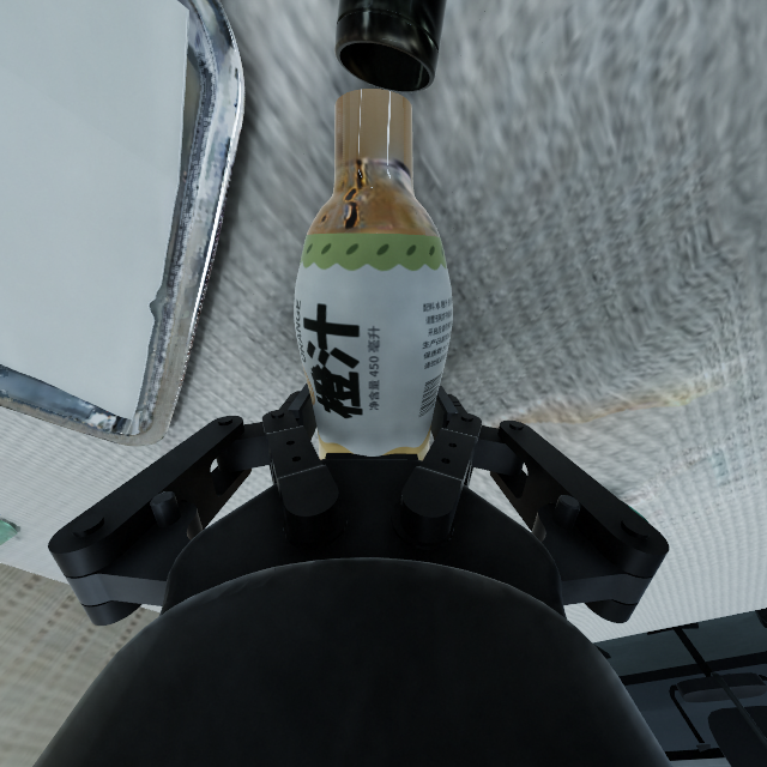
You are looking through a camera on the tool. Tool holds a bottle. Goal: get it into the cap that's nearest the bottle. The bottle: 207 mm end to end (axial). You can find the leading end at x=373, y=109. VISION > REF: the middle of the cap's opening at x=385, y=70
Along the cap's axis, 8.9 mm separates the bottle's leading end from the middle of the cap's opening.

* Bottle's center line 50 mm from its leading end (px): x=374, y=269
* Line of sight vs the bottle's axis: 70.6°
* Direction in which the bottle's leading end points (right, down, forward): [0.01, -0.90, -0.44]
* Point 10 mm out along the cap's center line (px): x=380, y=113
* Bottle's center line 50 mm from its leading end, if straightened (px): x=356, y=266
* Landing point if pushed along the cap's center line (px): x=377, y=71
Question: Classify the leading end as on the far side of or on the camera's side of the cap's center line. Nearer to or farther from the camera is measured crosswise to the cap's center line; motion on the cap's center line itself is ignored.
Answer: Far side
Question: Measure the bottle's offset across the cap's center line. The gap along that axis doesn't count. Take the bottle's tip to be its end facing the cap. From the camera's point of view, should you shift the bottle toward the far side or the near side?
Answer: The near side
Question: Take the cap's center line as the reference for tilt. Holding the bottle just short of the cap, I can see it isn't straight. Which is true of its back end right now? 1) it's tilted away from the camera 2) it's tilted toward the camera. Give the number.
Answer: 2
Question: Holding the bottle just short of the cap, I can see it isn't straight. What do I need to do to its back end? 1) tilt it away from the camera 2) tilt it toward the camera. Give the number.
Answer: 1
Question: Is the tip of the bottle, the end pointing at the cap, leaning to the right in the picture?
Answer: No
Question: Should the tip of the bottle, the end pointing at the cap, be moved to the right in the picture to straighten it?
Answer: Yes
